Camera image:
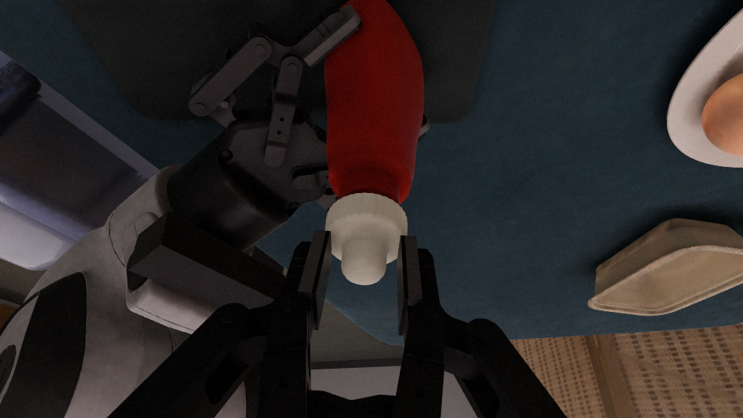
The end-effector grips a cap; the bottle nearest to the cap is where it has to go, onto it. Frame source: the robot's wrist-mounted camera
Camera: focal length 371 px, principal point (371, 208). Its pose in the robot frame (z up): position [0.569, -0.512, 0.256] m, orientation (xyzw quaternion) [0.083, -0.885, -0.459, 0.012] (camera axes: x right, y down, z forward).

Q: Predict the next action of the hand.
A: Swing the cap's back end 9° farther from the camera, pivoting on its leading end. Shift the cap 0.21 cm closer to the camera. Then guide it straight on.
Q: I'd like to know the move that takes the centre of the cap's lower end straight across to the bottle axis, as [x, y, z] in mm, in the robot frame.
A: [0.2, -2.1, 0.0]
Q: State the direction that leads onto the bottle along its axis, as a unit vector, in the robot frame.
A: [0.00, 0.00, -1.00]
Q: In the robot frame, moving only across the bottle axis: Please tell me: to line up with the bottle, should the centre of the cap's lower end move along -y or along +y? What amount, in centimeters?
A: -y, 0.21 cm
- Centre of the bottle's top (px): (368, 205)
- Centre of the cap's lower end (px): (366, 221)
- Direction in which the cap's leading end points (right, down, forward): [0.04, -0.71, 0.70]
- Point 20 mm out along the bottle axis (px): (365, 241)
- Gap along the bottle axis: 0.80 cm
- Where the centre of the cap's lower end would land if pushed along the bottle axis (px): (367, 208)
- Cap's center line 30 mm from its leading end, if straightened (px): (362, 279)
